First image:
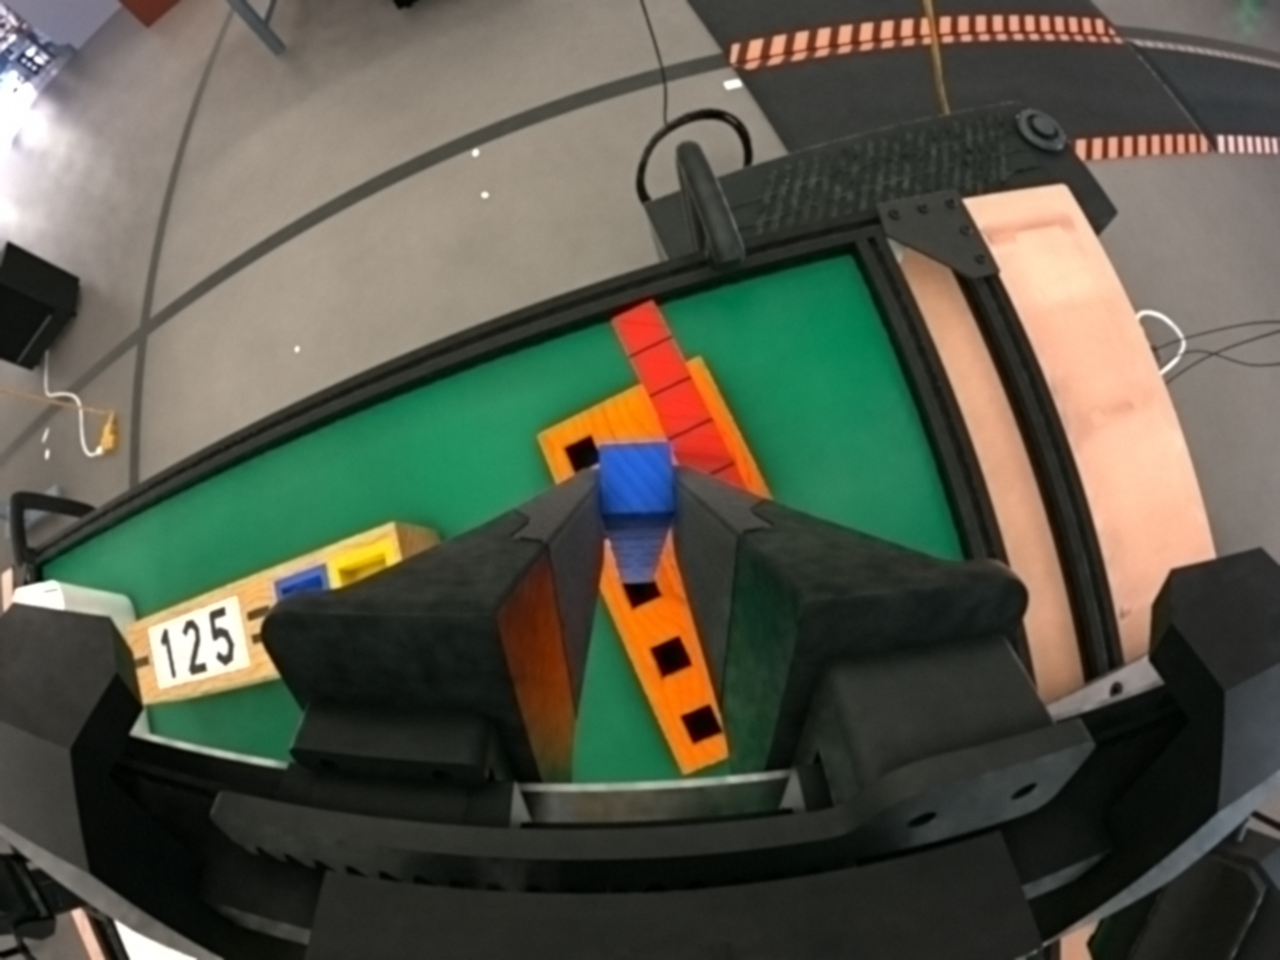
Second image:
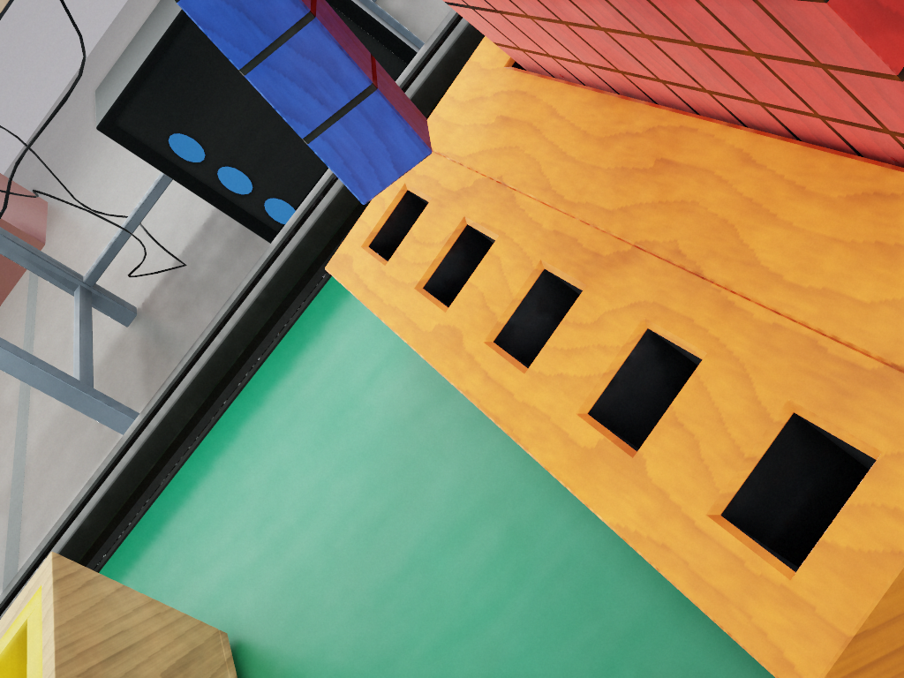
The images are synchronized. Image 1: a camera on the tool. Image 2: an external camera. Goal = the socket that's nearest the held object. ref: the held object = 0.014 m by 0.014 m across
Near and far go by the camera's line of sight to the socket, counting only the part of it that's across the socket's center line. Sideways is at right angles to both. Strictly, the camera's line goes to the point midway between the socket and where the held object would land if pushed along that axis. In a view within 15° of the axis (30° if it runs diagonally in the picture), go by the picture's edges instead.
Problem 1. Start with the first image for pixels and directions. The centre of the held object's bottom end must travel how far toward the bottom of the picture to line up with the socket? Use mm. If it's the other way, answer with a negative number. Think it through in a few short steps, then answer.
Leading end at [636, 566], socket at [640, 587]
Gap along the axis ≈ 32.8 mm
Pushed straight in, it lands at [648, 567]
Its miss has a component of 19.9 px toward the top of the picture
Scale that way ≈ 2.1 px/mm
Offset = 19.9 / 2.1 = 9.5 mm
Answer: 9.5
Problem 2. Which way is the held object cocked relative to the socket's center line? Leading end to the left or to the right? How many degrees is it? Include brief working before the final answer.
Leading end at [636, 566]
50 mm back along its center line: [636, 548]
If it were straight, that would be at [609, 562]
The difference has a component of 25.8 px to the right
At about 2.91 px/mm, that's 25.8 / 2.91 = 8.9 mm
Its tail end leans asin(8.9 / 50) = 10° that way, so its leading end points to the left
Answer: 10° left
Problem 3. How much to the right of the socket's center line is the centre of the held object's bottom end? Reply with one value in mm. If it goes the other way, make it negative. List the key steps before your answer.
Leading end at [636, 566], socket at [640, 587]
Gap along the axis ≈ 32.8 mm
Pushed straight in, it lands at [648, 567]
Its miss has a component of 8.0 px to the right
Scale that way ≈ 2.08 px/mm
Offset = 8.0 / 2.08 = 3.8 mm
Answer: 3.8
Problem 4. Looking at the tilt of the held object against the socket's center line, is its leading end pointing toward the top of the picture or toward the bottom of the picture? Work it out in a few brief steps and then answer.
Leading end at [636, 566]
50 mm back along its center line: [636, 548]
If it were straight, that would be at [609, 562]
The difference has a component of 13.7 px toward the top of the picture
At about 2.96 px/mm, that's 13.7 / 2.96 = 4.6 mm
Its tail end leans asin(4.6 / 50) = 5° that way, so its leading end points toward the bottom of the picture
Answer: down
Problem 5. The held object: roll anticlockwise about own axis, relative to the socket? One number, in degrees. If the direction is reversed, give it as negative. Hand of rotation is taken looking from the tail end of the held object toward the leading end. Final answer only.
-21
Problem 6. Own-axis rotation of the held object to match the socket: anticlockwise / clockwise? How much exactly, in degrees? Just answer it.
21° anticlockwise
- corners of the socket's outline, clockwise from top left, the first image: [618, 578], [649, 565], [663, 596], [631, 610]
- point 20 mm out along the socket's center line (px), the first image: [632, 588]
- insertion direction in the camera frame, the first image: [0.17, 0.17, 0.97]
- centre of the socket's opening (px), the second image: [533, 314]
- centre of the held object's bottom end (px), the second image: [396, 162]
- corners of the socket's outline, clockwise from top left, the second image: [540, 262], [583, 287], [525, 370], [486, 340]
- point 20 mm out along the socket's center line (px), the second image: [444, 252]
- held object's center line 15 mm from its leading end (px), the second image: [335, 93]
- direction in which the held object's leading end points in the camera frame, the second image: [0.61, 0.65, 0.45]
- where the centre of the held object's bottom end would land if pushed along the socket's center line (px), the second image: [540, 268]
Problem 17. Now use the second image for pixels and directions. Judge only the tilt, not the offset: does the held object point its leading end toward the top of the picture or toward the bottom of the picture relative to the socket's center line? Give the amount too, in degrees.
11° down
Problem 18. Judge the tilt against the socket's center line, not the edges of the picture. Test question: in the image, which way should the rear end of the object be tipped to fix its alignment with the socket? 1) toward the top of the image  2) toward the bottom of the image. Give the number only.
2
